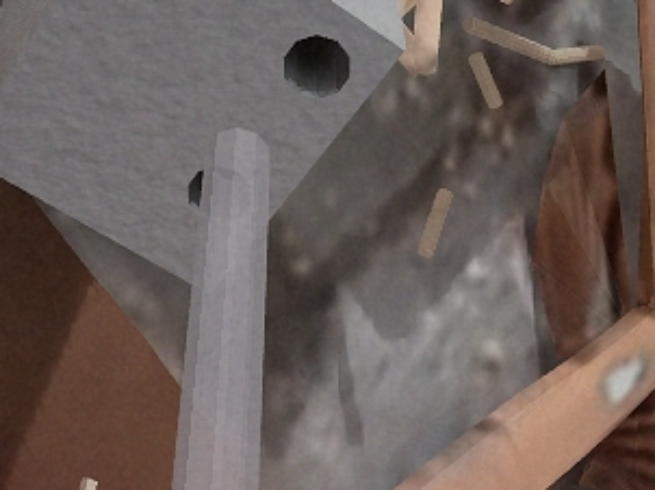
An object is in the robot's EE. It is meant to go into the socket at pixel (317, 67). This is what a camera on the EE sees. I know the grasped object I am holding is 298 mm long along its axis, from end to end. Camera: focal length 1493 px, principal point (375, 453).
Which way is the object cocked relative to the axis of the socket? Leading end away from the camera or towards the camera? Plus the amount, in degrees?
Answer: Towards, 0.2°

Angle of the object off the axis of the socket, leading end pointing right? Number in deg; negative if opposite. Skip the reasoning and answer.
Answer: 0.9

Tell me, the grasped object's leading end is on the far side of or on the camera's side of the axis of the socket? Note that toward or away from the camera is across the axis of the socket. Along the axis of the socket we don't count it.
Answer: Far side

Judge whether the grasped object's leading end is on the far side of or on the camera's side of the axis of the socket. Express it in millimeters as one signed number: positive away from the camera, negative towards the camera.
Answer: 2.8

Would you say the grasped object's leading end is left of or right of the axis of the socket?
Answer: Left

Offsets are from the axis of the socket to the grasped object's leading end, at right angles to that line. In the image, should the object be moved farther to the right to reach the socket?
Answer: Yes
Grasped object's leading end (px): (238, 155)
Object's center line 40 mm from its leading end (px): (223, 381)
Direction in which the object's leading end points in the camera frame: [-0.04, -0.65, 0.76]

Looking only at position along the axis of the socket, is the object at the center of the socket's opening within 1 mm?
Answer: No
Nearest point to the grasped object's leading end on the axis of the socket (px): (320, 132)
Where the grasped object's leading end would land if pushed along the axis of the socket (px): (240, 89)
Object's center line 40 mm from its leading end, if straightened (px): (229, 380)
